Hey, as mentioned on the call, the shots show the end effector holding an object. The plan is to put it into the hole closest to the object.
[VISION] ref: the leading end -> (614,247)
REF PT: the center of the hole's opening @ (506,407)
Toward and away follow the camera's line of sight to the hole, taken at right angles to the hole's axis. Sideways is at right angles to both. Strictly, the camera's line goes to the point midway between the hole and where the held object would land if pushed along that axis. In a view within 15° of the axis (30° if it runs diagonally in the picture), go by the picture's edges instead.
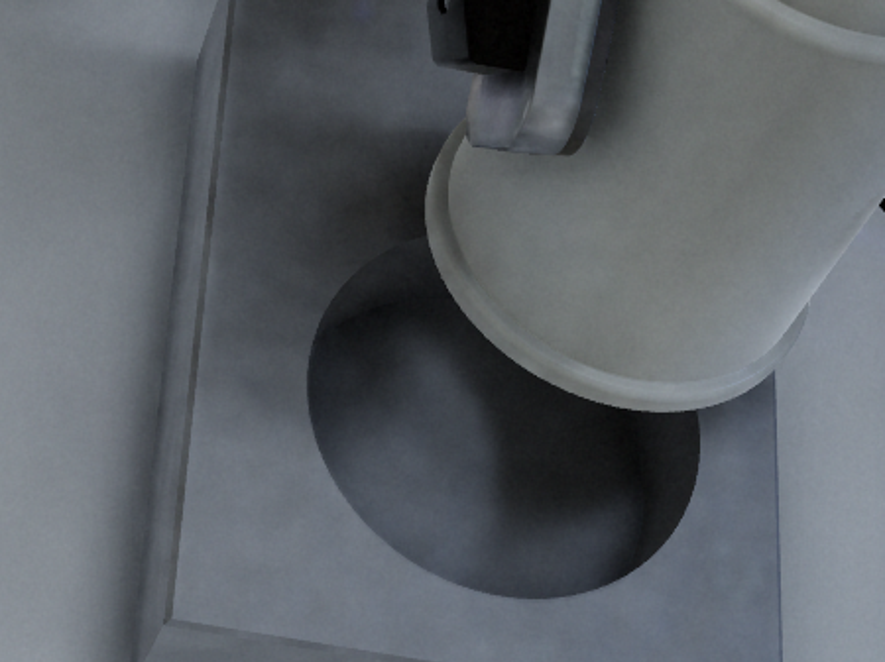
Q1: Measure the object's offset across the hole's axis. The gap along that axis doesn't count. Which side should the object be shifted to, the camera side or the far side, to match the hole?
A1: The camera side, 17.2 mm.
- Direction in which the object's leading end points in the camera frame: [-0.19, 0.49, 0.85]
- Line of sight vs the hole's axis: 34 degrees
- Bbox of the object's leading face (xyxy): [424, 96, 800, 413]
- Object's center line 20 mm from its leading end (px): (687,131)
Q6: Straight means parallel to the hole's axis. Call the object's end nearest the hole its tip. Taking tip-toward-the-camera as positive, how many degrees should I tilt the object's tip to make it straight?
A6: -6 degrees
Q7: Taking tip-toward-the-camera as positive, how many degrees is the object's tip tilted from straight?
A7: 6 degrees
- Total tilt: 7 degrees
